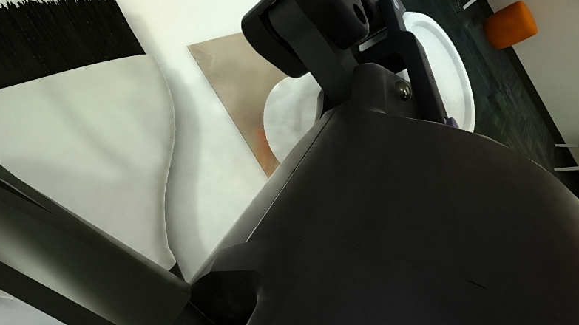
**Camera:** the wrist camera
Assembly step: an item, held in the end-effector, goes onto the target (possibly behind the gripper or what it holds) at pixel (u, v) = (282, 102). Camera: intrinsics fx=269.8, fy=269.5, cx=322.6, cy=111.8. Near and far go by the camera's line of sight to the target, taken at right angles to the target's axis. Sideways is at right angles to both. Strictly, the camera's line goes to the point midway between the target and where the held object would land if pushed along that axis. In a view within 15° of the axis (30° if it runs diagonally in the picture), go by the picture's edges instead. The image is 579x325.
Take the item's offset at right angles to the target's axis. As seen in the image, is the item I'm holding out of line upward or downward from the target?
downward
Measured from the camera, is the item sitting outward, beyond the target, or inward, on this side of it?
Inward
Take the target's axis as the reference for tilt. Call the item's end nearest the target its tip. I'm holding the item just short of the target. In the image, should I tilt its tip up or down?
Down
